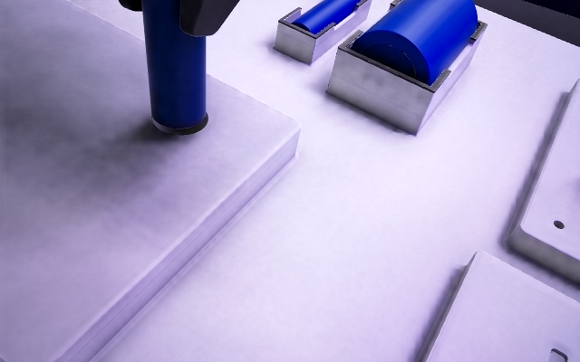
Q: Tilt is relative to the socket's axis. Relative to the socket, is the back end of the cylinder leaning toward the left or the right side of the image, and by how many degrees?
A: Toward the left side, 3 degrees
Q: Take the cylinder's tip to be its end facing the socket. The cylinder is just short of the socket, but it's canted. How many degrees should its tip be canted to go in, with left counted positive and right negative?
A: +3°
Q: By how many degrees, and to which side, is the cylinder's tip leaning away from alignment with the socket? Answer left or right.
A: 3 degrees, right
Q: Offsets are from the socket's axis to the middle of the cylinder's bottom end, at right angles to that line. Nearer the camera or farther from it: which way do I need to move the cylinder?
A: Farther from it.
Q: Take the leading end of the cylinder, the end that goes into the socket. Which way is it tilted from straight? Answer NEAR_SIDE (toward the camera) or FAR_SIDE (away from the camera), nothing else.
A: NEAR_SIDE
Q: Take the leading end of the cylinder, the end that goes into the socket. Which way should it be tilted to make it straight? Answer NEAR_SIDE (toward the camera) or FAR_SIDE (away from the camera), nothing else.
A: FAR_SIDE
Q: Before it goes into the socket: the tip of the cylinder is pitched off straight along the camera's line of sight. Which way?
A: Toward the lens
